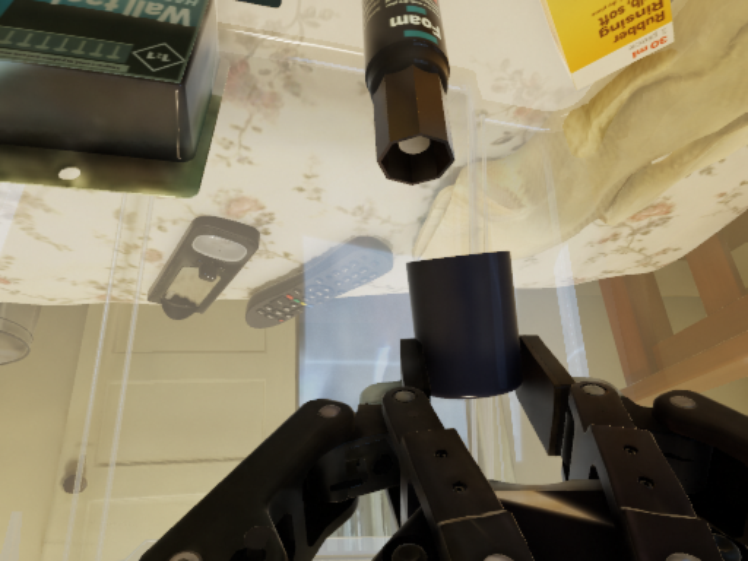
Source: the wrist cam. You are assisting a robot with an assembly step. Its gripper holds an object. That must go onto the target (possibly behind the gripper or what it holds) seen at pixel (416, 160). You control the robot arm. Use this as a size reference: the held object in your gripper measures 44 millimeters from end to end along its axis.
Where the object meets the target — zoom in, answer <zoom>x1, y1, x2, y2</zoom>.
<zoom>180, 60, 610, 490</zoom>
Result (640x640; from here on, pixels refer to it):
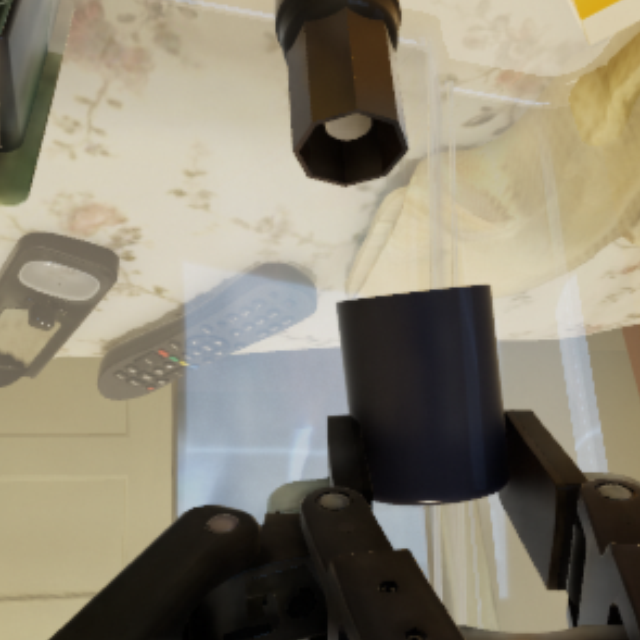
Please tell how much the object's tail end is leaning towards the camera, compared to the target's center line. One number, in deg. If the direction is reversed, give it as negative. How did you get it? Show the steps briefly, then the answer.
If it were straight, the object would be seen about 62° from end-on
It's seen about 89° from end-on
Its tail end leans 89 - 62 = 27° farther from the camera, so its leading end points closer to the camera
Answer: -27
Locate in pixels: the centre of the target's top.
[350, 150]
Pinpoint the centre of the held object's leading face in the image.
[411, 293]
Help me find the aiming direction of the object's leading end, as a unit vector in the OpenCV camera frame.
[-0.11, -0.99, -0.01]
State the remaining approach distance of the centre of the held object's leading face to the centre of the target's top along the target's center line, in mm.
40.5 mm
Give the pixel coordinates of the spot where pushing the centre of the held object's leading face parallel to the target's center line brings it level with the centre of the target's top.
[392, 151]
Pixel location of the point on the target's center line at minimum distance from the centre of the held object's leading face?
[366, 293]
